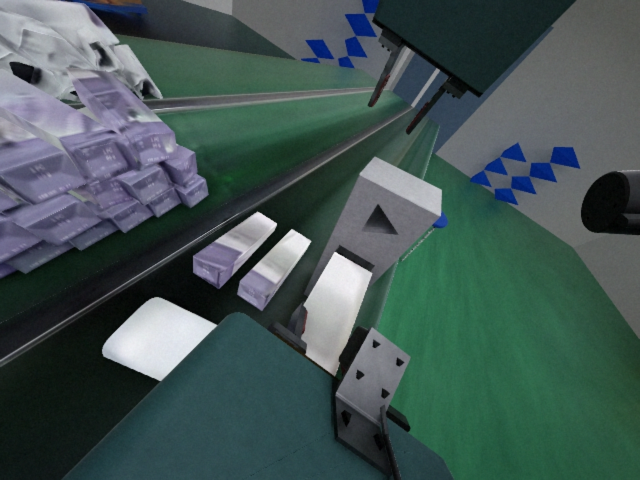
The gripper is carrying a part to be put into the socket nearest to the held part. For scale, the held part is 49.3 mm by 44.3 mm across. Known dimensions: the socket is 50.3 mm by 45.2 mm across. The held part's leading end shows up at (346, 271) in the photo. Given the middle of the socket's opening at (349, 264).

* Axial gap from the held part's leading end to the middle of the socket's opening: 14.7 mm
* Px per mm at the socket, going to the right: 0.8
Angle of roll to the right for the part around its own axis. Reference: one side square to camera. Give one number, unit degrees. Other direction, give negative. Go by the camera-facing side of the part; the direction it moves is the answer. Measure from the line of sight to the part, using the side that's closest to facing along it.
6
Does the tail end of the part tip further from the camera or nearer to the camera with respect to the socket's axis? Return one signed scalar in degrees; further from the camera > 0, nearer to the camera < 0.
4
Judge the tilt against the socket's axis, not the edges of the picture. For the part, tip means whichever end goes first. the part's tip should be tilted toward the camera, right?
no
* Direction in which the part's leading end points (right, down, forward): [0.45, -0.63, 0.63]
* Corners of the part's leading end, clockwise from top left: (334, 251), (372, 273), (357, 288), (325, 270)
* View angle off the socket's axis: 49 degrees
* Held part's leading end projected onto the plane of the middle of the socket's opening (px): (350, 263)
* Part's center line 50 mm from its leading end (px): (330, 305)
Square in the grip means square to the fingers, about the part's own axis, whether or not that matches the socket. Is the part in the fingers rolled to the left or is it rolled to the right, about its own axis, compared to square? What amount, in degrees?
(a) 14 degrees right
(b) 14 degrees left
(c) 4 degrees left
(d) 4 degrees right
b
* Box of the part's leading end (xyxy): [325, 251, 372, 288]
